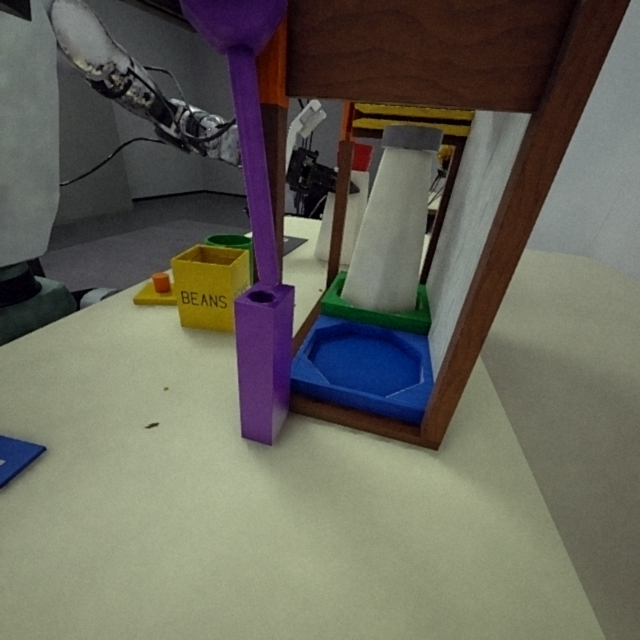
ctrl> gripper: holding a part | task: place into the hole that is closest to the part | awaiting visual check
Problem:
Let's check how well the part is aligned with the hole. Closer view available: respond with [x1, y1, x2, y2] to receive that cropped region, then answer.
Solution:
[200, 200, 320, 320]
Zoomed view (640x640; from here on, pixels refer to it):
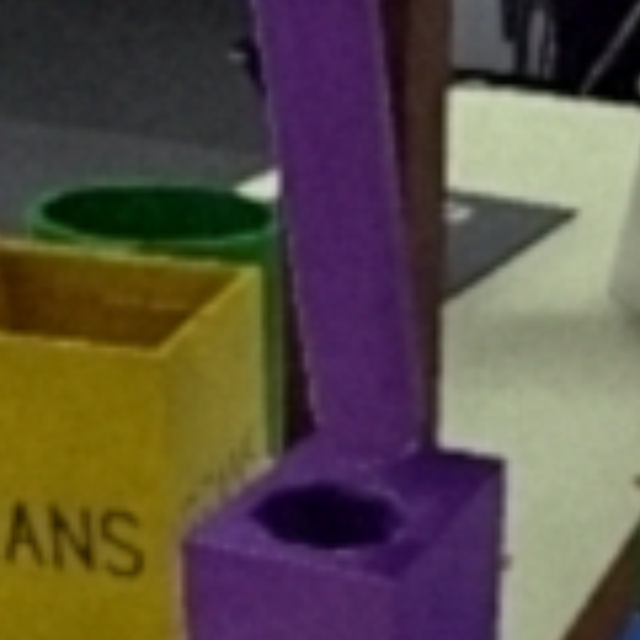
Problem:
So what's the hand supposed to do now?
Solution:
Swing the part's top 7° right and 4° towards the camera, pivoting on its lower end. Move the part 3.6 mm left and 2.9 mm away from the camera. Then slide it straight in.
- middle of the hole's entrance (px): (332, 514)
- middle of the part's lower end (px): (374, 452)
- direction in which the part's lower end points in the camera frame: [0.05, 0.90, 0.44]
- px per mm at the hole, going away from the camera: 4.7
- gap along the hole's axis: 7.3 mm
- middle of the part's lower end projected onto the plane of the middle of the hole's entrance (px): (373, 528)
